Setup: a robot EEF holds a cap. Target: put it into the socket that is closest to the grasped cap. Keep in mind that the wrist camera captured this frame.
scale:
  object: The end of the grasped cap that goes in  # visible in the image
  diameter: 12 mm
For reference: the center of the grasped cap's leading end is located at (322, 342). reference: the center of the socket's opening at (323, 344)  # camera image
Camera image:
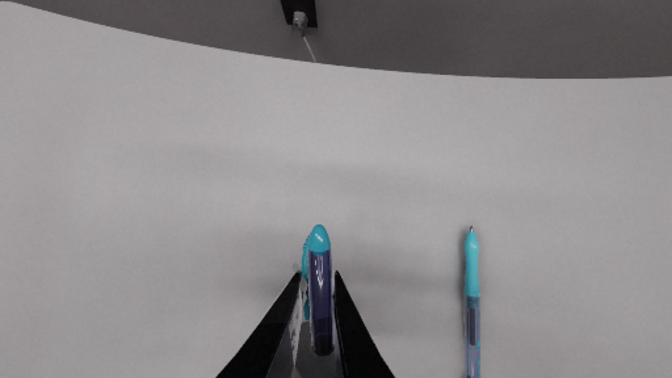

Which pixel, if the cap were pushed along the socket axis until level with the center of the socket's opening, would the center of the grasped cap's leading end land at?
(322, 348)
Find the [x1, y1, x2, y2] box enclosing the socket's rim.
[311, 333, 335, 356]
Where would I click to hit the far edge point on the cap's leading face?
(322, 331)
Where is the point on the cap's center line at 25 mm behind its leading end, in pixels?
(321, 302)
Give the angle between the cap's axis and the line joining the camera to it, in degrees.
39.0°
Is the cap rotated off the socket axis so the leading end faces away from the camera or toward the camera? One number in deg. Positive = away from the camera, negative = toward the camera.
3.3
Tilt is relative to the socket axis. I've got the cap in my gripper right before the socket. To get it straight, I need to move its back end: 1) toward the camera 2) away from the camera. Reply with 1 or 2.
2
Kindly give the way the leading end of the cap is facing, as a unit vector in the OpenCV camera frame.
[0.01, 0.97, 0.23]
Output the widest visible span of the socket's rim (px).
24 px
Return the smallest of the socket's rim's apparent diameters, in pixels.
22 px
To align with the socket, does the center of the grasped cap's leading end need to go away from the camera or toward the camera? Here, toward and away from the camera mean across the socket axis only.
away
